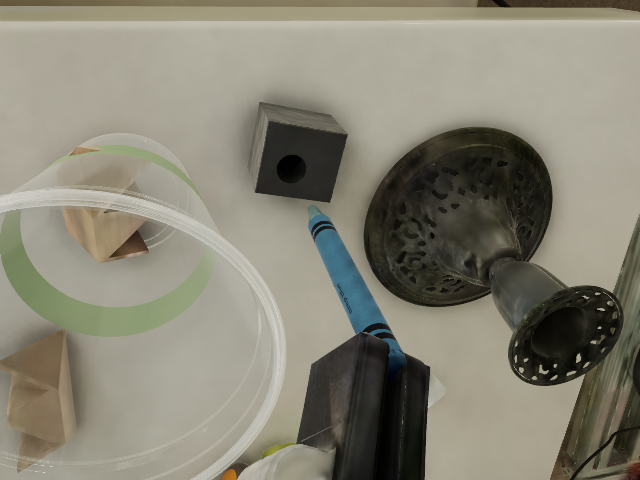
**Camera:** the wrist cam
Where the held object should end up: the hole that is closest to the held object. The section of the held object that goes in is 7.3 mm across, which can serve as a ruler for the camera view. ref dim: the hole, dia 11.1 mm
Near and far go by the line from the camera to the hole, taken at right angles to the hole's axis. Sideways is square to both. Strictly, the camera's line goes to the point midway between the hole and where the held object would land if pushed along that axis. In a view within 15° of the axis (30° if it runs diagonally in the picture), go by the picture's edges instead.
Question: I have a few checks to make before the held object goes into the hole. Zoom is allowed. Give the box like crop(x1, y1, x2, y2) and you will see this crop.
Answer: crop(220, 140, 360, 280)
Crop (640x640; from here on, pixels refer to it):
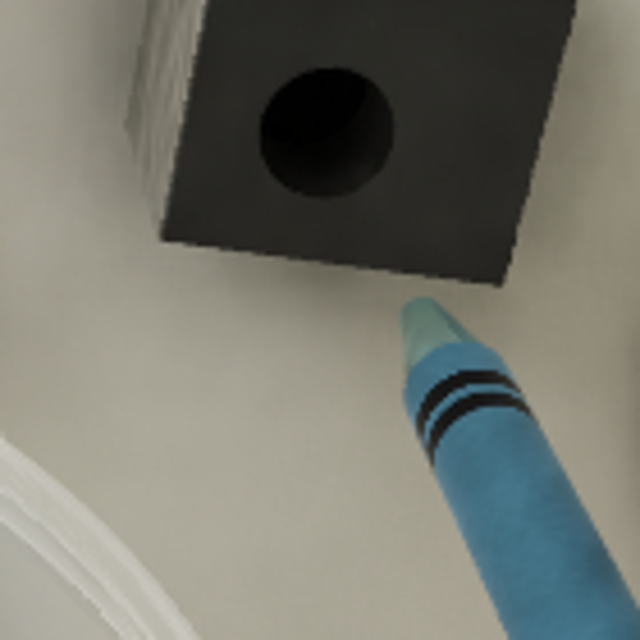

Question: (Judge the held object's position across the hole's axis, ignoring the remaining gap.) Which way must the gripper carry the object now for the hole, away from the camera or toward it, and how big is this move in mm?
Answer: Toward the camera, 7 mm.

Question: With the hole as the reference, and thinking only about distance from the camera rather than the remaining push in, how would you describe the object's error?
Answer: Further from the camera than the target

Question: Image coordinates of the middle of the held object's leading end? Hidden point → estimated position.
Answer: (419, 314)

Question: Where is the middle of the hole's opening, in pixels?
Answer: (327, 134)

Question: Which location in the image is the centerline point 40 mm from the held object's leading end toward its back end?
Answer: (558, 594)

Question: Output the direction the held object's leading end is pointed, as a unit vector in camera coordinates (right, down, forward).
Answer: [-0.22, -0.47, 0.85]

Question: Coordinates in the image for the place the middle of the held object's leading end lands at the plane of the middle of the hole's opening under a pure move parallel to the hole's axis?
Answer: (364, 200)

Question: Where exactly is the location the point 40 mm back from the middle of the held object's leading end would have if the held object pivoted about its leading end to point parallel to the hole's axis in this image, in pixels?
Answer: (553, 590)

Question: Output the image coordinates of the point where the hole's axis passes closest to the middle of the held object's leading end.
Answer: (379, 243)

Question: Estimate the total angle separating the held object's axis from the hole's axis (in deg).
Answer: 1°
